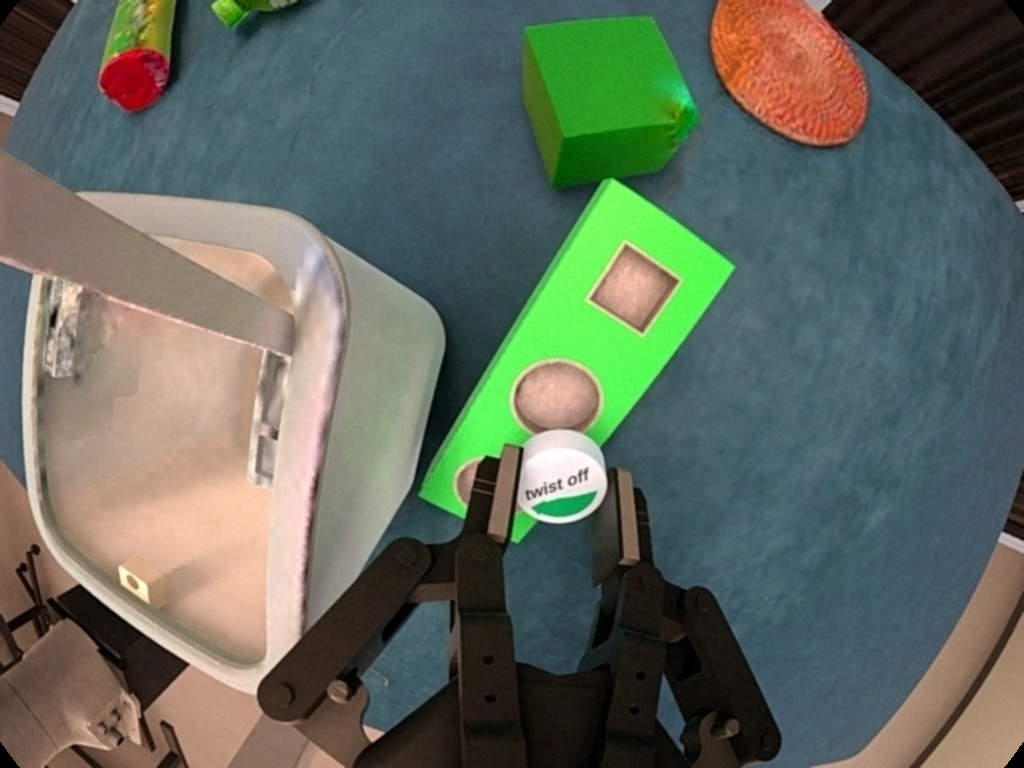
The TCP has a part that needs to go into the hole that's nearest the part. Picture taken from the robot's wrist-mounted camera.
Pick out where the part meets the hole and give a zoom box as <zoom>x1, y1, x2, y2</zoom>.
<zoom>460, 330, 670, 540</zoom>
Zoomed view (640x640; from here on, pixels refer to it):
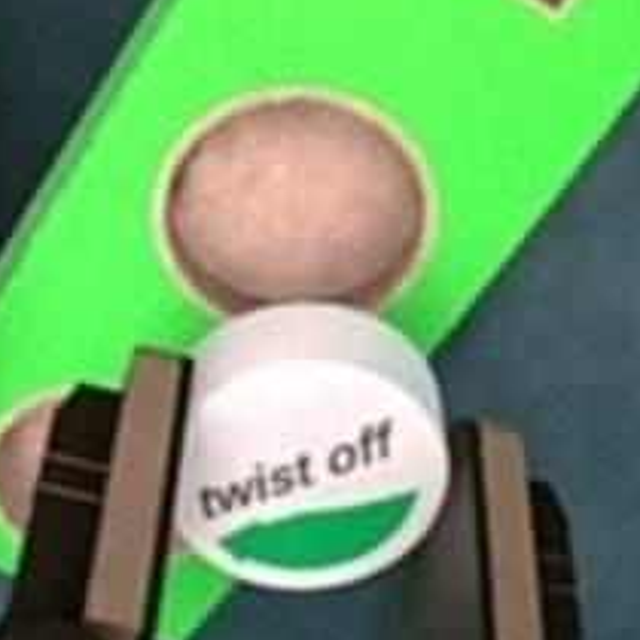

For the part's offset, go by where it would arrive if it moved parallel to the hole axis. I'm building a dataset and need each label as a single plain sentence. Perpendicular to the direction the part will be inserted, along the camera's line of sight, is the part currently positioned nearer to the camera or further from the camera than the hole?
It is positioned further from the camera.

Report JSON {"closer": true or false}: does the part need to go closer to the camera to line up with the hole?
{"closer": true}
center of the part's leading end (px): x=301, y=422
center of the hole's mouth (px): x=294, y=219
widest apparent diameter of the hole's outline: 261 px
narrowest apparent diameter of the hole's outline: 230 px
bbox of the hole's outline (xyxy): [164, 98, 425, 329]
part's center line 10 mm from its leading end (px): x=305, y=472
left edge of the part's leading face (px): x=163, y=425
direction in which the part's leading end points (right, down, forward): [0.05, -0.40, 0.92]
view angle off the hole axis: 28°
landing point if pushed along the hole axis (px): x=301, y=304
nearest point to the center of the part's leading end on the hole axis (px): x=294, y=330
